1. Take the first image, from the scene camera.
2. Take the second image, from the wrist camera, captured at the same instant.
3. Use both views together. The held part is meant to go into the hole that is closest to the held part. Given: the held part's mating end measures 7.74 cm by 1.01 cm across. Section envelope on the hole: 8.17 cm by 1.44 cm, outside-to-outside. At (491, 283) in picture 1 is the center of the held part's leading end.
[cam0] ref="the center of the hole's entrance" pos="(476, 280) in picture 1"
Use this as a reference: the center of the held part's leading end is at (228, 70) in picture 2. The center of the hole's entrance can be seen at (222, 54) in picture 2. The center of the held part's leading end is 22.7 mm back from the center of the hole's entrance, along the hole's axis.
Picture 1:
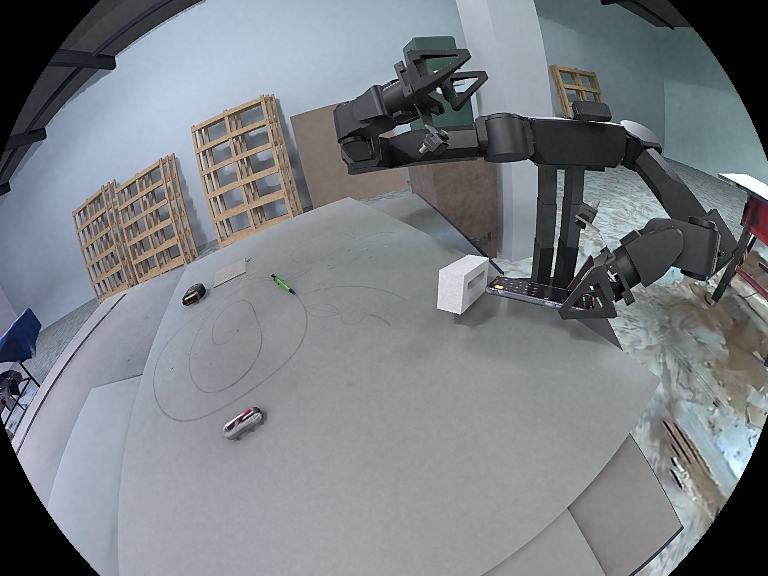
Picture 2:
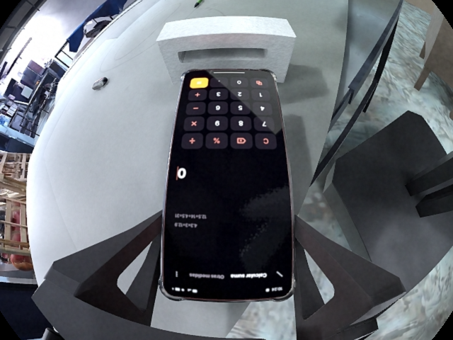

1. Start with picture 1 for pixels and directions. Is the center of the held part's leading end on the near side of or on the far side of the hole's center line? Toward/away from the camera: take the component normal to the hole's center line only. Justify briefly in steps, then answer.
Picture 1: leading end at (491, 283), hole at (476, 280)
Picture 2: leading end at (228, 70), hole at (222, 54)
Let g be the gap along the axis, d the offset away from picture 1's camera, and s the offset downward in picture 1
s ≈ 0.0 mm
In picture 1 it looks 23.4 mm out along the axis: 0.96 g + 0.28 d = 23.4
In picture 2 it looks 5.6 mm across the axis (right is positive): 0.97 d - 0.25 s = 5.6
Solving: g = 22.7 mm, d = 5.8 mm
Answer: Far side
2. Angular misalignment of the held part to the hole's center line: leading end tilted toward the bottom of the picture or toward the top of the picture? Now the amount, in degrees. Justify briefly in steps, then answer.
Leading end at (491, 283)
50 mm back along its center line: (521, 289)
If it were straight, that would be at (521, 289)
The difference has a component of 0.1 px toward the bottom of the picture
At about 0.67 px/mm, that's 0.1 / 0.67 = 0.1 mm
Its back end leans asin(0.1 / 50) = 0° that way
Answer: 0°
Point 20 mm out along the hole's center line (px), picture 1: (488, 282)
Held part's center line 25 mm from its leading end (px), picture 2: (228, 91)
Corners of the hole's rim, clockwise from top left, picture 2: (177, 52), (268, 48), (266, 60), (180, 63)
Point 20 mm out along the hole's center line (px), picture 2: (222, 67)
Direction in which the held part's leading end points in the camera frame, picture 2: [0.01, -0.95, 0.33]
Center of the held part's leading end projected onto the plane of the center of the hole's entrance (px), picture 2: (228, 55)
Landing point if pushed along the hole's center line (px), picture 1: (477, 280)
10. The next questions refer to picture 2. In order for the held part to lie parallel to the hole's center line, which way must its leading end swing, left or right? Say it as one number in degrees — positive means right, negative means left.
0
